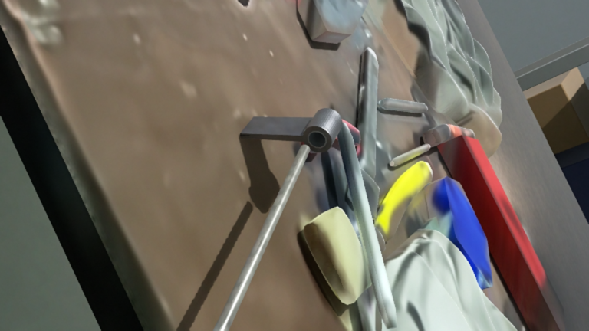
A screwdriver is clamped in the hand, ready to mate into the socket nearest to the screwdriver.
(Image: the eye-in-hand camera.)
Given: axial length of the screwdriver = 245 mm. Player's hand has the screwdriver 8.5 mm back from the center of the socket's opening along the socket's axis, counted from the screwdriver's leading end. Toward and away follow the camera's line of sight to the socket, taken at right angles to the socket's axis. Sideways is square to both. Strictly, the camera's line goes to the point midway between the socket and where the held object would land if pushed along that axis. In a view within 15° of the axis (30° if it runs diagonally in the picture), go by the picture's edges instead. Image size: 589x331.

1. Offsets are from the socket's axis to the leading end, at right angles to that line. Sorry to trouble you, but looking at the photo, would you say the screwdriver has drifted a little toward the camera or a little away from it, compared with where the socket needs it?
away
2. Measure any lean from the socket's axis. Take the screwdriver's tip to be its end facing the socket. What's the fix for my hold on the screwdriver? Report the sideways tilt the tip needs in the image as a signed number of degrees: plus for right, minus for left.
4°
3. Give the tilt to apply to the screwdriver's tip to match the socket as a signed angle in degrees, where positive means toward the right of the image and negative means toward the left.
+4°
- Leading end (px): (305, 148)
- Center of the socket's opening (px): (317, 139)
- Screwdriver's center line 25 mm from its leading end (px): (291, 178)
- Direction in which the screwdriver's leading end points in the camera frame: [0.27, -0.57, 0.78]
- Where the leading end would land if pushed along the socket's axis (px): (310, 140)
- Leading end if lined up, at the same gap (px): (312, 148)
